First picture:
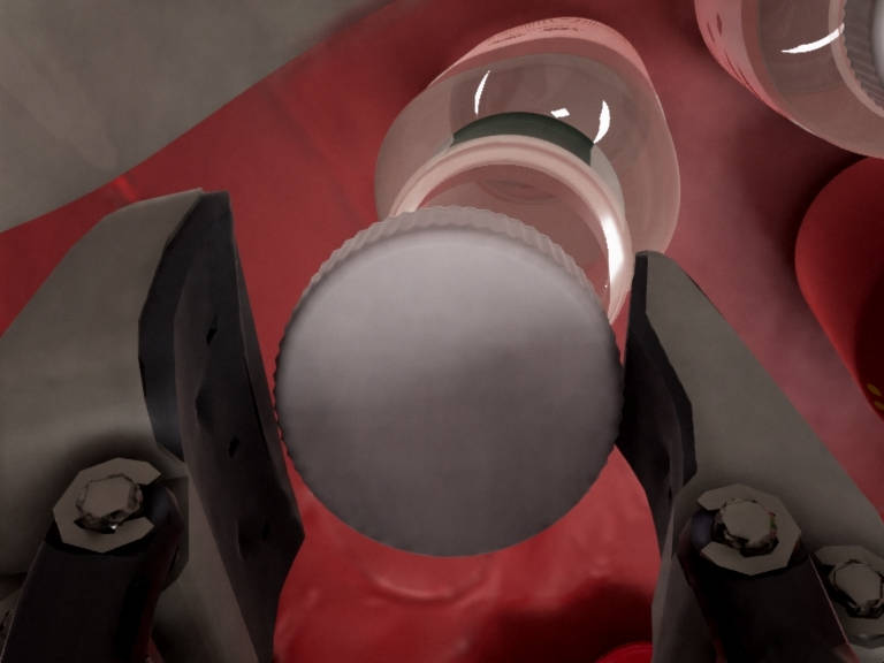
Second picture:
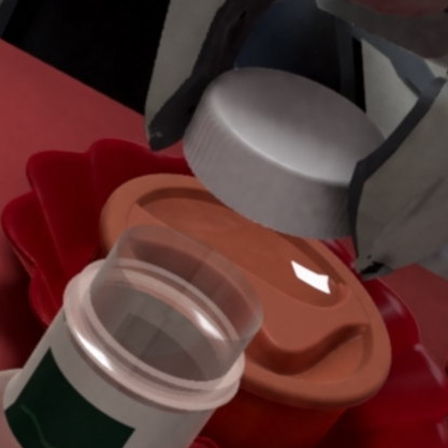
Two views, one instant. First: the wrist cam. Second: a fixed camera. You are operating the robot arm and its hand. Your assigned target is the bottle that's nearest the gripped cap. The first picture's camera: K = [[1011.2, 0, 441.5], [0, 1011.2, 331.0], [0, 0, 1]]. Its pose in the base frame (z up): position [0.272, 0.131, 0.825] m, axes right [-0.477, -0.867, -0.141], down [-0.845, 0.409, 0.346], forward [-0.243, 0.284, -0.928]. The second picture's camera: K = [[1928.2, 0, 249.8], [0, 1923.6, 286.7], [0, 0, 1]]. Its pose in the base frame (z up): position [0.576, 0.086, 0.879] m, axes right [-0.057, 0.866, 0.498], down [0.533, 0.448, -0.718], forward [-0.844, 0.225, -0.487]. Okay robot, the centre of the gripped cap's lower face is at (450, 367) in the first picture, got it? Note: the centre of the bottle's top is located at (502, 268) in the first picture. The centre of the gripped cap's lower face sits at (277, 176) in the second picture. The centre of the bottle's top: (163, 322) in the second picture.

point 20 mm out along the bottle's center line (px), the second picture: (208, 254)
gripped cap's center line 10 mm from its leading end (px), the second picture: (296, 136)
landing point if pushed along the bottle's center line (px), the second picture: (172, 331)
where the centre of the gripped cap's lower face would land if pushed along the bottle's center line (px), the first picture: (485, 267)

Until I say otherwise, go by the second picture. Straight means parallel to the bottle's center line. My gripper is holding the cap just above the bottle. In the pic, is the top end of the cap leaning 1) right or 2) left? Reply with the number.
2

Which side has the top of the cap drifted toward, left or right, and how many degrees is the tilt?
Left, 8°

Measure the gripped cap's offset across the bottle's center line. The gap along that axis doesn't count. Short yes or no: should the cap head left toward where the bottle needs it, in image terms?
Yes

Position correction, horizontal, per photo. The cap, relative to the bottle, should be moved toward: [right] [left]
Left

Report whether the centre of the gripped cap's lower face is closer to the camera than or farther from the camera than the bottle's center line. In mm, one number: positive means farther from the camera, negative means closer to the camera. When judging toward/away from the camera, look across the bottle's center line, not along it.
-0.9

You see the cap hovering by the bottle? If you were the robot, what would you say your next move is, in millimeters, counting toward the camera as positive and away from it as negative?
-0.9 mm

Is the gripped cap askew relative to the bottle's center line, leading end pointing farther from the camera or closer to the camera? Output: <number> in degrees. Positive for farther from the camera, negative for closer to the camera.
4

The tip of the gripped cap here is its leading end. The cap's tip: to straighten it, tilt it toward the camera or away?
Toward, by 4°.

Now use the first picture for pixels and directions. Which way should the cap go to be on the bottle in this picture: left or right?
right

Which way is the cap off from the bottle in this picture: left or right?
left
